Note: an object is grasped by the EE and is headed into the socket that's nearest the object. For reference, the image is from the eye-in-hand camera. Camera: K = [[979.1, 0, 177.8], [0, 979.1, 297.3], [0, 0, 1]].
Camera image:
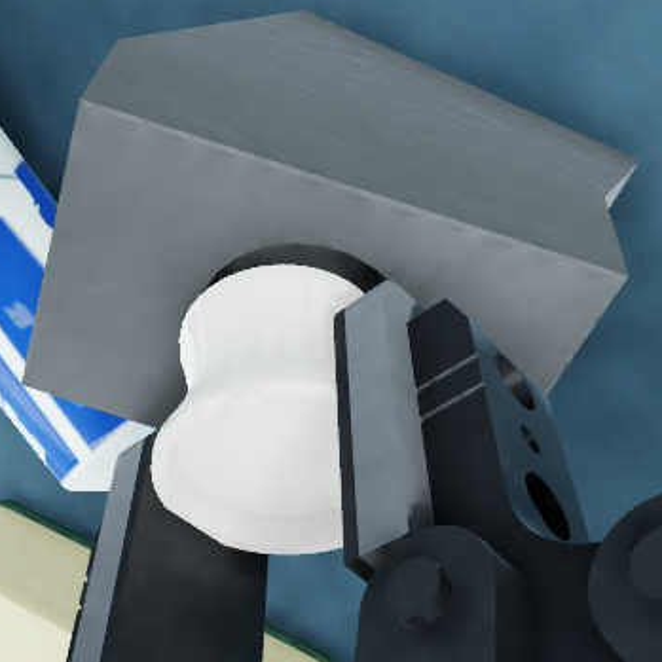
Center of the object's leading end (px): (281, 342)
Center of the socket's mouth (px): (301, 333)
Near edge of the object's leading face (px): (294, 264)
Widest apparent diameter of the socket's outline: 217 px
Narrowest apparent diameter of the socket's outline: 169 px
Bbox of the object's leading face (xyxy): [180, 264, 385, 411]
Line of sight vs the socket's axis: 38°
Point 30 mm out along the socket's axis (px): (276, 501)
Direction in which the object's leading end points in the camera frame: [0.06, -0.66, 0.75]
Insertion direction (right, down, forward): [0.19, -0.58, 0.79]
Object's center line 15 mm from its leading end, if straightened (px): (268, 421)
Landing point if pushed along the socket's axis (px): (284, 327)
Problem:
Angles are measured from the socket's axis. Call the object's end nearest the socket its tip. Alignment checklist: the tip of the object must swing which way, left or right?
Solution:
right
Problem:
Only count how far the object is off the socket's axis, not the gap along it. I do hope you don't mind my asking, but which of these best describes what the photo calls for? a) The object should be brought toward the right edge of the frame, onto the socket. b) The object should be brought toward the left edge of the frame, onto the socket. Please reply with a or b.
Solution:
a
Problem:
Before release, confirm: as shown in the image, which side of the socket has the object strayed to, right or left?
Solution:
Left
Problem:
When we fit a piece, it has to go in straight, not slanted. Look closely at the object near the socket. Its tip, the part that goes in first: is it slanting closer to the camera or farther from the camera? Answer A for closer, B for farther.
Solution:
A
